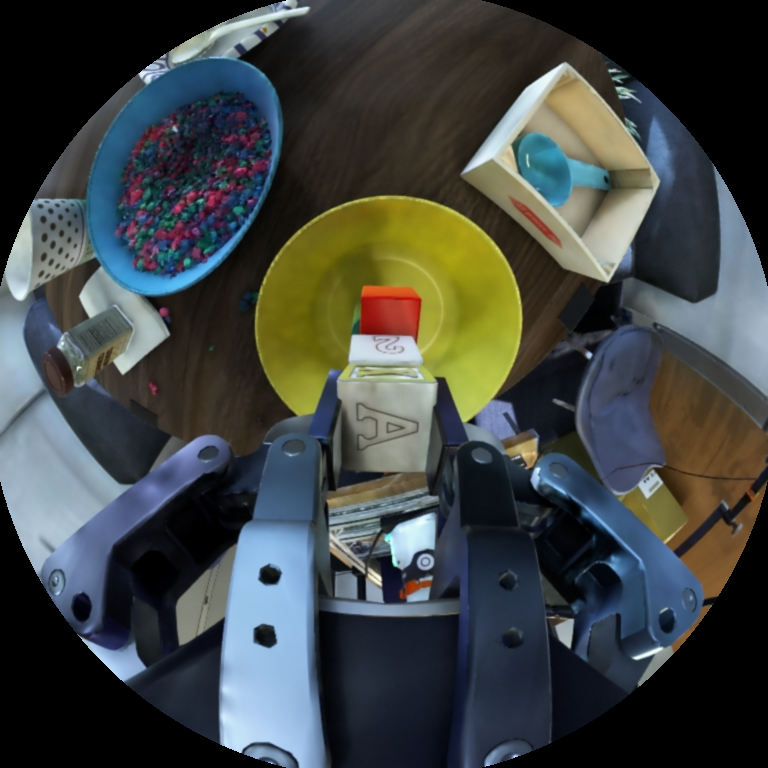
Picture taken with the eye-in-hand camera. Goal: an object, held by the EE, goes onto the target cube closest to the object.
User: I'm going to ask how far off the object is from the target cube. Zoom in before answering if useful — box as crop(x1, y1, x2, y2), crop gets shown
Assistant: crop(260, 330, 430, 500)
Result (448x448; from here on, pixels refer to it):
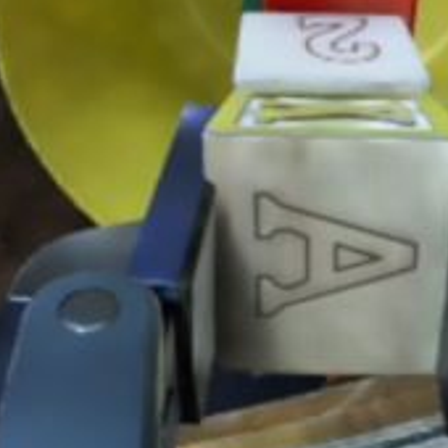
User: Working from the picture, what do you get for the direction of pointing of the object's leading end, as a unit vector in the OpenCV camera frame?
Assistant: [-0.01, -0.24, 0.97]
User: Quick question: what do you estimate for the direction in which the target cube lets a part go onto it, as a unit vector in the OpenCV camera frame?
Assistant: [-0.06, -0.51, 0.86]
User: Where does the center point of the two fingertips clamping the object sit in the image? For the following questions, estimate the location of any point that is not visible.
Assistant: (333, 175)
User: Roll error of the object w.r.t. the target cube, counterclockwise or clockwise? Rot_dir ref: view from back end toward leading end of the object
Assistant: Counterclockwise
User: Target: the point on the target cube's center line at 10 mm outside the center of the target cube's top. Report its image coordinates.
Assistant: (332, 200)
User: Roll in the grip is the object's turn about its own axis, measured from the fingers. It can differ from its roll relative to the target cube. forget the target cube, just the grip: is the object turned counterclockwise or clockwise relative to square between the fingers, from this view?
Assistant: counterclockwise
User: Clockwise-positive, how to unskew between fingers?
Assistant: +3°
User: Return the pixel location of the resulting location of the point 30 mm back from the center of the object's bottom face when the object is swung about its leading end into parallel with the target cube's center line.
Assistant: (346, 329)
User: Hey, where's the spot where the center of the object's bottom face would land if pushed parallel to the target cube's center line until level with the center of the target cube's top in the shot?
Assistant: (328, 166)
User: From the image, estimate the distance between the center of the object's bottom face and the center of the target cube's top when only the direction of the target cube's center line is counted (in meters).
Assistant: 0.0062 m
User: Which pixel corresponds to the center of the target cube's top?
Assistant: (328, 164)
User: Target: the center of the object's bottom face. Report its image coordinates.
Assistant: (330, 188)
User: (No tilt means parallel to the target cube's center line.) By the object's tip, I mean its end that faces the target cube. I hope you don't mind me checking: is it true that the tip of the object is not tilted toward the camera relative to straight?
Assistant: Yes
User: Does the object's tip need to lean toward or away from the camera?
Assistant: It needs to lean toward the camera.
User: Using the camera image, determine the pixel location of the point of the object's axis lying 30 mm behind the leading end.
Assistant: (333, 267)
